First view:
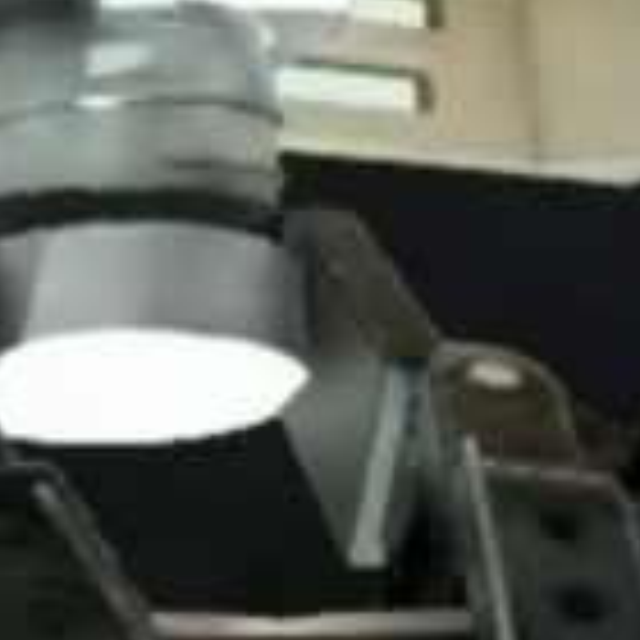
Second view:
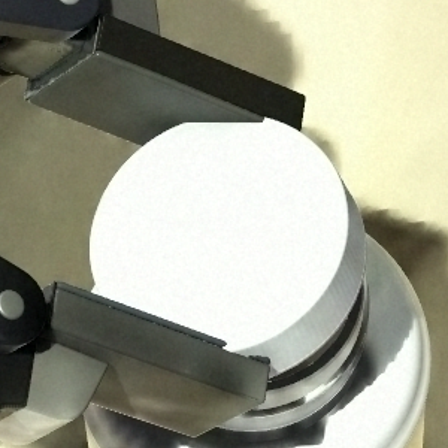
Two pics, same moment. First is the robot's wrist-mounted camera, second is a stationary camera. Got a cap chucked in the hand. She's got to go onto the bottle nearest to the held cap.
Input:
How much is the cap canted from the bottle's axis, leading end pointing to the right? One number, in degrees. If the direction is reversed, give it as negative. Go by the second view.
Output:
13
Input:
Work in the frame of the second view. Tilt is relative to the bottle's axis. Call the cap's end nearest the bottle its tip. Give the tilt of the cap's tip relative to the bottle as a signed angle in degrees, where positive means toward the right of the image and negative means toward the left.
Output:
+13°
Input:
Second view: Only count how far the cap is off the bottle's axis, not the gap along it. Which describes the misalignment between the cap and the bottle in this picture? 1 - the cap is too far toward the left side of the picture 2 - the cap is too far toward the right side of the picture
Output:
1
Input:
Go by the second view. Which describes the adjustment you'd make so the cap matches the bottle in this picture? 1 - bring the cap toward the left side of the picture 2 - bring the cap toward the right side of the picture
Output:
2
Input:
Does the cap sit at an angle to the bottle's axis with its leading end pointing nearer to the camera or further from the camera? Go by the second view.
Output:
Nearer
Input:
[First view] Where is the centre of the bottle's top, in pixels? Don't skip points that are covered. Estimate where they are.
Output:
(117, 216)
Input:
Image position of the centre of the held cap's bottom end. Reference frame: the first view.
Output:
(119, 292)
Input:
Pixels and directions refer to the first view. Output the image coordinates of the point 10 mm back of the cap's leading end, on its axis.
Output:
(122, 383)
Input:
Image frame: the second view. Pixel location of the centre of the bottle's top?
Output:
(249, 287)
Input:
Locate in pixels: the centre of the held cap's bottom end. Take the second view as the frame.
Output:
(236, 264)
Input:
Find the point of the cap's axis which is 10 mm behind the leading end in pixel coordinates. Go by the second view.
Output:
(219, 235)
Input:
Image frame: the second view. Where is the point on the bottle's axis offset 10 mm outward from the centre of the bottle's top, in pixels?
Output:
(247, 260)
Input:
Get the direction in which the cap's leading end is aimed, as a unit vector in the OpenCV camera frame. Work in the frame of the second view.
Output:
[0.26, 0.41, 0.87]
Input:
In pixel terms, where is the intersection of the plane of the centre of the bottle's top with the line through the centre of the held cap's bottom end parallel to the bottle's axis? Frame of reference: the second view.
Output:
(237, 287)
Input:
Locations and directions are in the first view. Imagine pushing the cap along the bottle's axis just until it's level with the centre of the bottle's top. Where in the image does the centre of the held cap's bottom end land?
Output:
(118, 213)
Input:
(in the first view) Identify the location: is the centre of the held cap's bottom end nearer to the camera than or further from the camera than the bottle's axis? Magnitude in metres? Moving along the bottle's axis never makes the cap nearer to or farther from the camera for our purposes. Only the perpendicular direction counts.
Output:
0.0018 m nearer
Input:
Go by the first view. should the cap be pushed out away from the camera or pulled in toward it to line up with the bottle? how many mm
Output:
pushed out away from the camera, 1.8 mm
